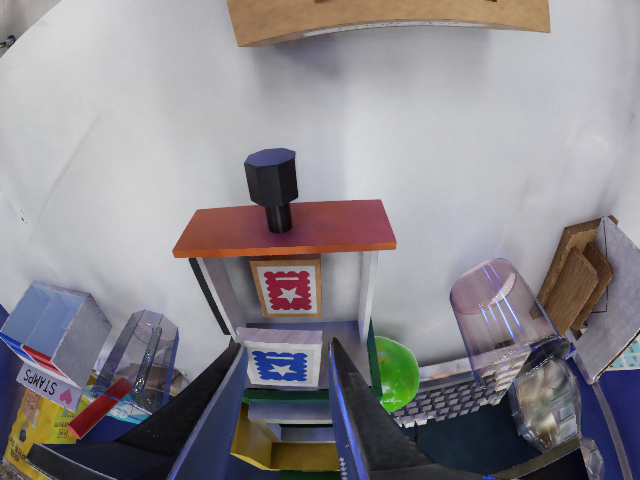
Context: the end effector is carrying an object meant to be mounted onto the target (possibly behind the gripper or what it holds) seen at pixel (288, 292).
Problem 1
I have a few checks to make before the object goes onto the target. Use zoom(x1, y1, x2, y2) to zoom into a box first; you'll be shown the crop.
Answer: zoom(170, 220, 380, 430)
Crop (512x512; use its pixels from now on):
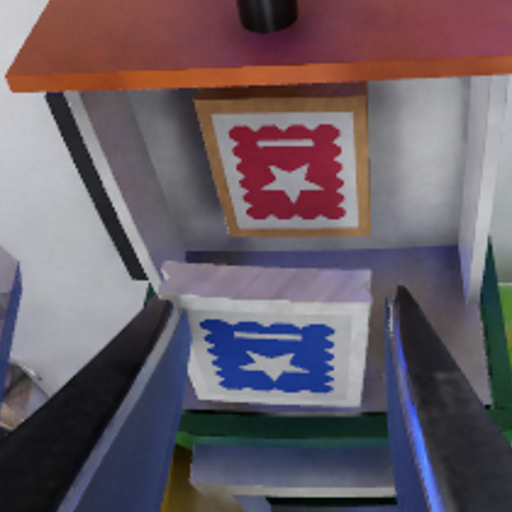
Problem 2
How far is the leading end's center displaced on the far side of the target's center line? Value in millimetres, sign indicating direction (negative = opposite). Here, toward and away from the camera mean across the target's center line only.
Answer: +4.8
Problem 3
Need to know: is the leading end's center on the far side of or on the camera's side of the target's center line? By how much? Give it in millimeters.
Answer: 4.8 mm to the far side
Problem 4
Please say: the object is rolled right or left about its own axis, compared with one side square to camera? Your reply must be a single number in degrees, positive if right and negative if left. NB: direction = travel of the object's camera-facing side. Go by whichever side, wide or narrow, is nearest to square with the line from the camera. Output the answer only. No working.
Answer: -5
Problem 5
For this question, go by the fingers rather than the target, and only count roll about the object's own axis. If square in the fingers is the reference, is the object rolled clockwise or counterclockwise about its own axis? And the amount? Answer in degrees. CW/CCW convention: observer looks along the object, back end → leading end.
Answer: 1 deg clockwise
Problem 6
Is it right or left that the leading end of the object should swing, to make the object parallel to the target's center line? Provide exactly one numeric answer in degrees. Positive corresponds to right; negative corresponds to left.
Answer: 0
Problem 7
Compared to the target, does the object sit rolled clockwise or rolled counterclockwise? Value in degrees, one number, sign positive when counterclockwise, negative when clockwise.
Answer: -3
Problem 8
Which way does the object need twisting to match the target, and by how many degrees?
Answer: Counterclockwise, 3°
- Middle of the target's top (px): (288, 175)
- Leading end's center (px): (273, 330)
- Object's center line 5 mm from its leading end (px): (271, 355)
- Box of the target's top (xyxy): [192, 96, 369, 238]
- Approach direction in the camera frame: [-0.01, -0.61, 0.79]
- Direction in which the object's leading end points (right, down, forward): [-0.02, -0.63, 0.78]
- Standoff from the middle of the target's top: 32.2 mm
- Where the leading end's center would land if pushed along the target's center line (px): (285, 191)
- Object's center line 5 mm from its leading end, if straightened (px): (271, 355)
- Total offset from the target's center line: 4.8 mm
